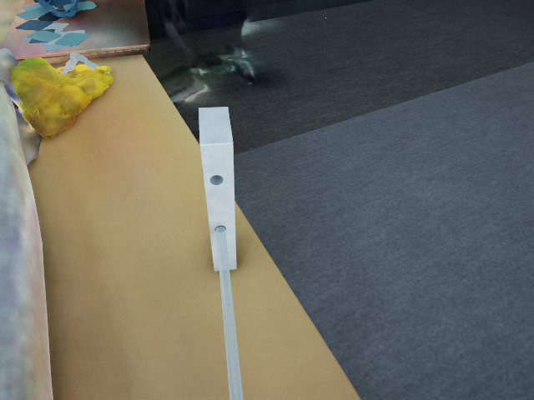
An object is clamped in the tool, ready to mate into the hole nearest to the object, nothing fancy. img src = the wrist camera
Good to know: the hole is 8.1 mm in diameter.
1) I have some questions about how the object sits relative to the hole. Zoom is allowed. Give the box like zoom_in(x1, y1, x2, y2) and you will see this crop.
zoom_in(190, 210, 290, 310)
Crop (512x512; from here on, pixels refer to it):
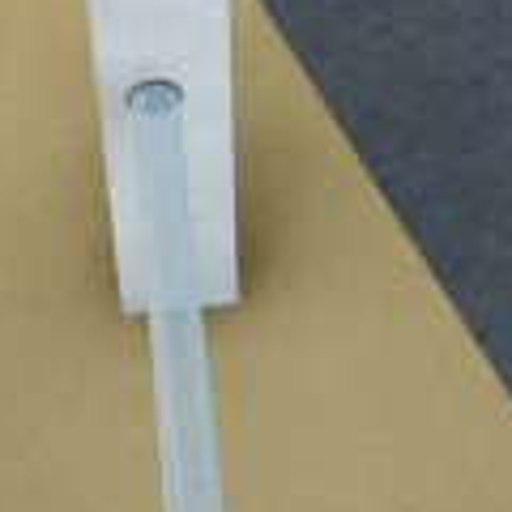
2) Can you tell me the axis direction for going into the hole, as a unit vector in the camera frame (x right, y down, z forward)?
[-0.15, -0.72, 0.68]
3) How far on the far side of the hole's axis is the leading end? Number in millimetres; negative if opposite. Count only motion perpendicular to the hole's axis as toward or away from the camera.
-3.6
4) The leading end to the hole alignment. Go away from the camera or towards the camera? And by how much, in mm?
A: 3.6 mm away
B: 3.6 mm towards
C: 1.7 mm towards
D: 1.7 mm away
A
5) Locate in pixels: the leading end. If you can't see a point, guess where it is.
[155, 101]
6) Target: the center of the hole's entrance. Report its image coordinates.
[154, 98]
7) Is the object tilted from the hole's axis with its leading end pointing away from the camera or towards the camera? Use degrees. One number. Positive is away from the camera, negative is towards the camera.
1
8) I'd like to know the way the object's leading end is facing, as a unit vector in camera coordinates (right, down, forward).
[-0.16, -0.70, 0.69]
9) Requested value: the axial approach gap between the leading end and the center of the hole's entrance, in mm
3.6
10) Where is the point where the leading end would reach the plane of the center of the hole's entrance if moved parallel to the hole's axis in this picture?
[153, 81]
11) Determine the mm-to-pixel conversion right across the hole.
7.5
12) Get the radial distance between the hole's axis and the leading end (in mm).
3.6
